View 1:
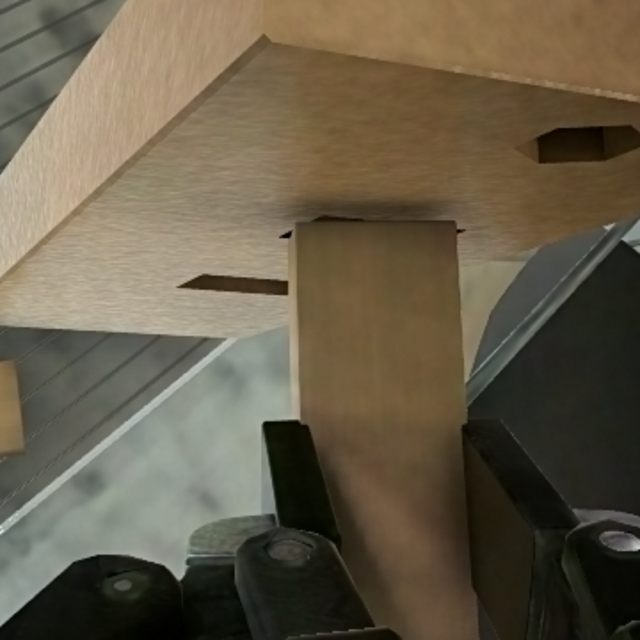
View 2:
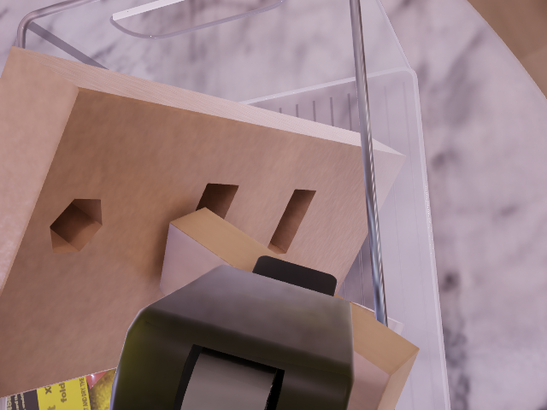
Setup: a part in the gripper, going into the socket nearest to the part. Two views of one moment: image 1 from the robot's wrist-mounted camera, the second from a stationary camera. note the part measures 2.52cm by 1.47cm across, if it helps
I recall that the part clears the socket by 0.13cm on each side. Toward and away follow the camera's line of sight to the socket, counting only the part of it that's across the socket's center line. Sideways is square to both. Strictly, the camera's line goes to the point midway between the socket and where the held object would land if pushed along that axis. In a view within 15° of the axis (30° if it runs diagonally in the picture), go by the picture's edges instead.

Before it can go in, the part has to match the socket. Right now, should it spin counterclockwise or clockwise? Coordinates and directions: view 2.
clockwise

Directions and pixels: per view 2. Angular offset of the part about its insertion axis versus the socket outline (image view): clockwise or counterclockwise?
counterclockwise

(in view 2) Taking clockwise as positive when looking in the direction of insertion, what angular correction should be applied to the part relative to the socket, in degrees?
20°

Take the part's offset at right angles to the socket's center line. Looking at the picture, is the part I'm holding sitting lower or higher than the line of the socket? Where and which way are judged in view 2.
lower

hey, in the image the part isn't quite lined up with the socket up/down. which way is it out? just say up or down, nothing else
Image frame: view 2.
down

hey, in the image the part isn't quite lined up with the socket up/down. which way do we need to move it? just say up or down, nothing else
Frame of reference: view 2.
up

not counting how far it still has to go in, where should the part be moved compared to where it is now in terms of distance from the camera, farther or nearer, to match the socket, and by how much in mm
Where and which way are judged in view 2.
farther, 8 mm

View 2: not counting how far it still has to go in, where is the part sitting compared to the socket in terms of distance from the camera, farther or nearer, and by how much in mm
nearer, 8 mm
